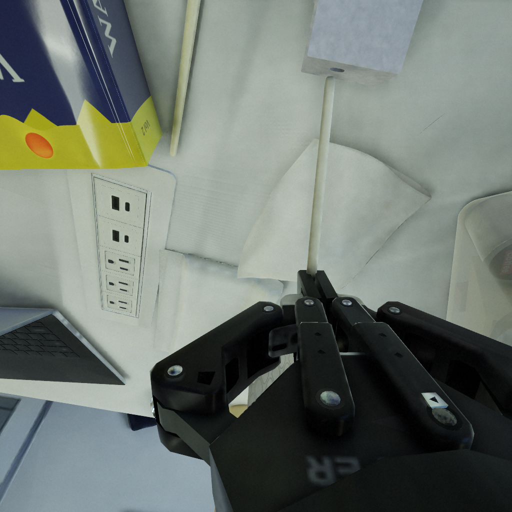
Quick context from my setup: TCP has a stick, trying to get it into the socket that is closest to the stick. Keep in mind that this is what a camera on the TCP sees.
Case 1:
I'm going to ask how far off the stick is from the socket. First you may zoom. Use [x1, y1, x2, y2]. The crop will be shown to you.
[290, 50, 390, 150]
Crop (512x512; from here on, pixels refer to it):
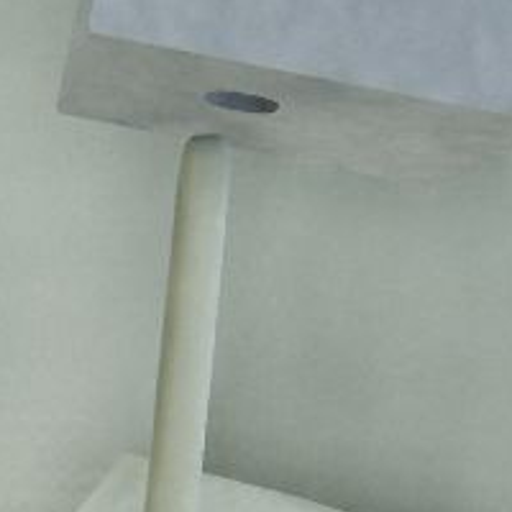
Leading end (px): (207, 136)
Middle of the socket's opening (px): (241, 102)
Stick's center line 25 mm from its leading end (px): (176, 460)
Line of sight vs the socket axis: 76.9 deg
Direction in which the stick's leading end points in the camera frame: [0.00, -0.90, -0.43]
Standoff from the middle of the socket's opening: 1.7 mm
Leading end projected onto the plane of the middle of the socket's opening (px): (212, 113)
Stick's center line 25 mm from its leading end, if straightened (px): (130, 455)
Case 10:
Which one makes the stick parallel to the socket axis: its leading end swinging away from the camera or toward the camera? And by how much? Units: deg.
Away, 5.8 deg
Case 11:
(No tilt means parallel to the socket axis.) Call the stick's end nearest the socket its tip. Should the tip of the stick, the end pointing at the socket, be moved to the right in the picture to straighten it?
Yes
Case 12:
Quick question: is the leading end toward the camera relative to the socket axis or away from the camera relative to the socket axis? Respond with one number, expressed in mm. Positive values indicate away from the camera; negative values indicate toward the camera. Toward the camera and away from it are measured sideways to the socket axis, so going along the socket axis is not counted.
4.6
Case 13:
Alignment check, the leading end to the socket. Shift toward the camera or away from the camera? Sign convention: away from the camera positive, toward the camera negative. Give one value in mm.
-4.6
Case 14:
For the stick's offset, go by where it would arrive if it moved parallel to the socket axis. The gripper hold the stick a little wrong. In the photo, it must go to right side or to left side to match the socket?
Right side
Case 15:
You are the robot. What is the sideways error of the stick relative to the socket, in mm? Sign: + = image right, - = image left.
-2.1 mm
